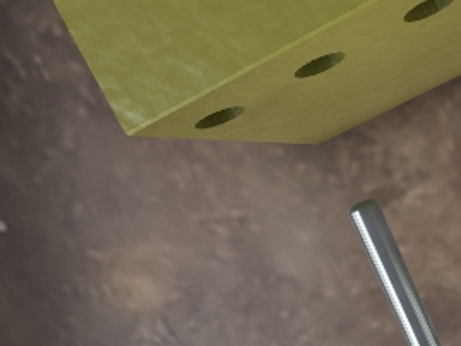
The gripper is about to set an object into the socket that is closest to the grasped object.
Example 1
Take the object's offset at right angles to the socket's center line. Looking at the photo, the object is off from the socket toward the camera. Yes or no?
No

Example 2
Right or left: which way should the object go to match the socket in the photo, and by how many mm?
Right, 3.8 mm
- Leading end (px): [360, 202]
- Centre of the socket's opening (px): [320, 65]
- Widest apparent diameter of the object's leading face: 33 px
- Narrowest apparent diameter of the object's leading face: 2 px
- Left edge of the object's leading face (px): [345, 209]
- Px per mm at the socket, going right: 4.8
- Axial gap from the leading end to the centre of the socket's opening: 26.8 mm
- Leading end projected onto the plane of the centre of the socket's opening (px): [304, 75]
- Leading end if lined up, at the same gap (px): [376, 195]
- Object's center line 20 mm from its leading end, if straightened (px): [398, 287]
